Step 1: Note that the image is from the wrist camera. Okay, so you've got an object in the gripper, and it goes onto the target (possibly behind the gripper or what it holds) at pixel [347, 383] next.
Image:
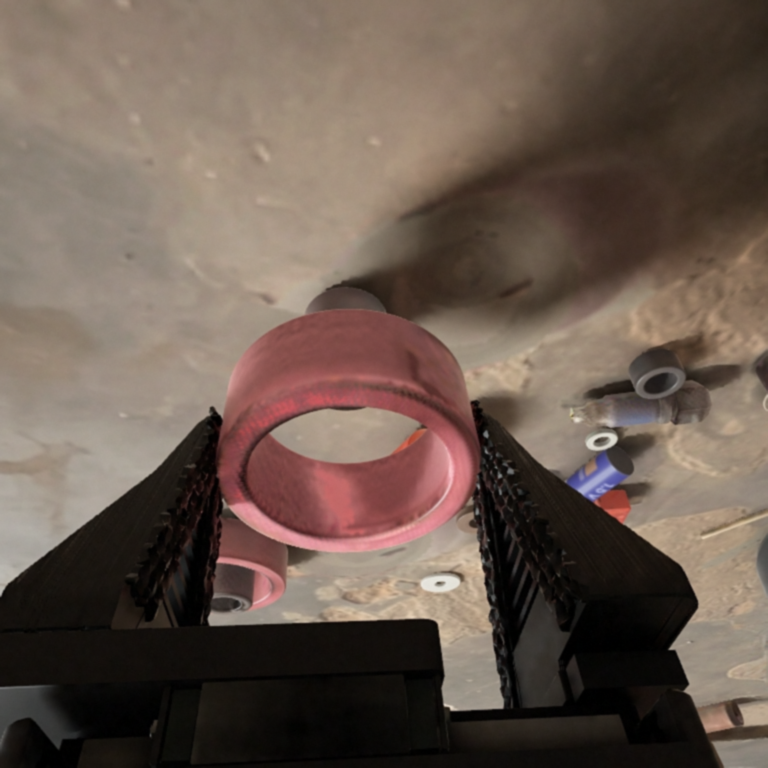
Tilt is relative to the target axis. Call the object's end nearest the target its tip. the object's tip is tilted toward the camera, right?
no
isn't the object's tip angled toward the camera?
no
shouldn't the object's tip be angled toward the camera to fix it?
yes
